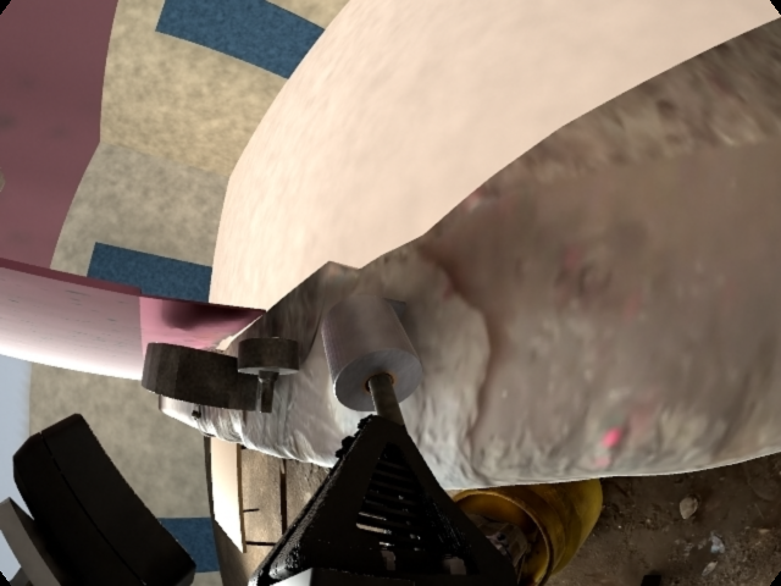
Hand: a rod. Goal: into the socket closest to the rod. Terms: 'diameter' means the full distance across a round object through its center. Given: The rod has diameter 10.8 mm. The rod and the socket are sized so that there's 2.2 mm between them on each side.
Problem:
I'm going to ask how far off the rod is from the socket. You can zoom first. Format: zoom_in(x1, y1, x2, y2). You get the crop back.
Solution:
zoom_in(310, 330, 440, 460)
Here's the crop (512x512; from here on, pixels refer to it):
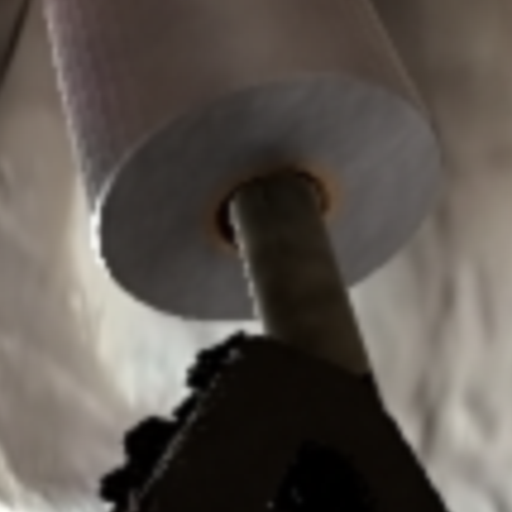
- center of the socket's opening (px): (273,211)
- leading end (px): (272,198)
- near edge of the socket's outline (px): (260,174)
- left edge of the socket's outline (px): (217,230)
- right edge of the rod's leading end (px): (314,185)
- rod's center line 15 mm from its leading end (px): (299,292)
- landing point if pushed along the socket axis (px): (265,177)
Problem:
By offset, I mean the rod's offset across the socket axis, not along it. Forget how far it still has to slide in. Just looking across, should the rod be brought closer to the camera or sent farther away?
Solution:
farther away
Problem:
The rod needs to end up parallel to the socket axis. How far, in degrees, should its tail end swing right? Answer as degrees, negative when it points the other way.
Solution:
3
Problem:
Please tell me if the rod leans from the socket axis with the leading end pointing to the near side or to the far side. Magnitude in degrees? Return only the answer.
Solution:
2° to the near side
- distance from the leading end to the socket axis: 6.9 mm
